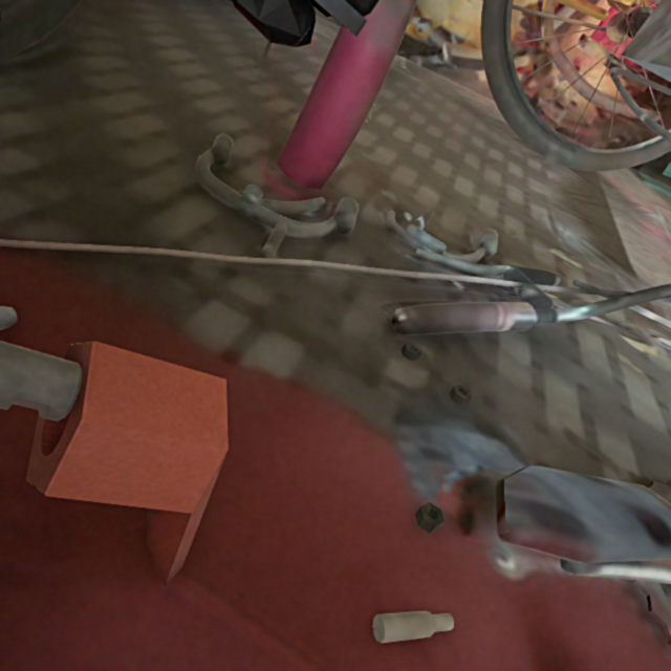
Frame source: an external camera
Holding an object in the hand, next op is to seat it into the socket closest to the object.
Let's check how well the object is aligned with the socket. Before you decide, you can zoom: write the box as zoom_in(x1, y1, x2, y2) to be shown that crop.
zoom_in(0, 310, 210, 520)
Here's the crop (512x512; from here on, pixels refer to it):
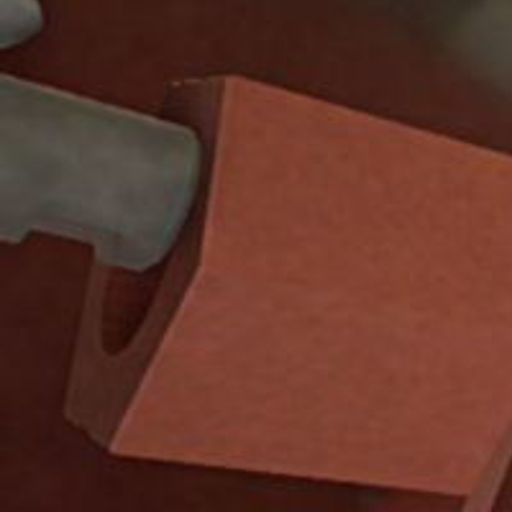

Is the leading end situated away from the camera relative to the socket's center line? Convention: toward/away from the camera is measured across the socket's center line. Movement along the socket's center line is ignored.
no

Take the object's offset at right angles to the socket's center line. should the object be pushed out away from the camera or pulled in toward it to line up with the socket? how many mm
pushed out away from the camera, 9 mm

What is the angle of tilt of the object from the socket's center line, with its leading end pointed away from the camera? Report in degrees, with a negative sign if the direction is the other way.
1

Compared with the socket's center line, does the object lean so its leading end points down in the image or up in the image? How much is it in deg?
1° down

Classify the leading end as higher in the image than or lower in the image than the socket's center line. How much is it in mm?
6 mm higher

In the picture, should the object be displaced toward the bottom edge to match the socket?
Yes
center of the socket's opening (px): (142, 250)
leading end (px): (172, 200)

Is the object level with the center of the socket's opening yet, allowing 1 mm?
yes
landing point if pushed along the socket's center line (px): (178, 202)
